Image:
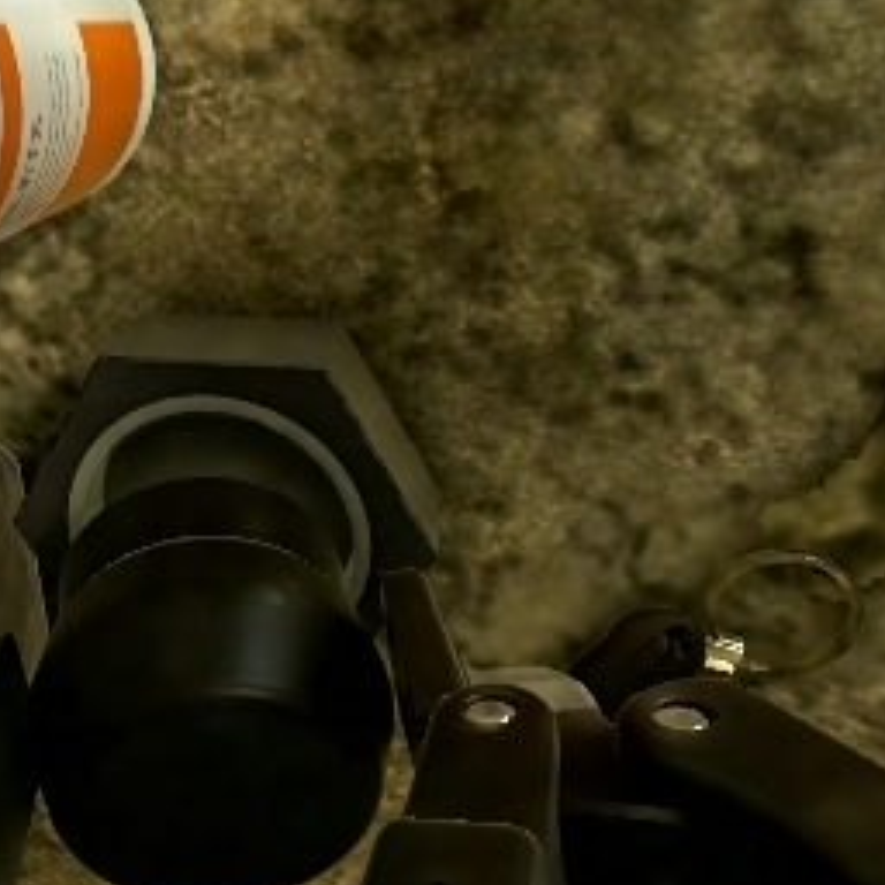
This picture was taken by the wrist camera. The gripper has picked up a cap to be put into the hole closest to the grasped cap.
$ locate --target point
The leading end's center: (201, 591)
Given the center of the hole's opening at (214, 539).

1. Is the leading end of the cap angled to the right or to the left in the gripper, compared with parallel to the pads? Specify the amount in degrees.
0 degrees
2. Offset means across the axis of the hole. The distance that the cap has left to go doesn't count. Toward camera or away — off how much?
3.0 mm away from the camera.
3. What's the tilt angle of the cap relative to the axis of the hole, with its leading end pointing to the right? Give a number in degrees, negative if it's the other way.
-18
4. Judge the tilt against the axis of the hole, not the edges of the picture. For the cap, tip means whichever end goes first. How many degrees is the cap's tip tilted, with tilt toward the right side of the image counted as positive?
-18°
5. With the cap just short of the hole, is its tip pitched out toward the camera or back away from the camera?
Out toward the camera
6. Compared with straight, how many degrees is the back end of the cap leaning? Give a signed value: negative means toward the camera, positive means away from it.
+4°
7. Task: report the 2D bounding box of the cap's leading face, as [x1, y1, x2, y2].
[58, 475, 341, 691]
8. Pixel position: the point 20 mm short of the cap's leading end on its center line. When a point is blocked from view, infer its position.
(207, 682)
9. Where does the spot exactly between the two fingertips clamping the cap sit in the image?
(203, 652)
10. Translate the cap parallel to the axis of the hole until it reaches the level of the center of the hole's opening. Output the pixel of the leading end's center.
(215, 556)
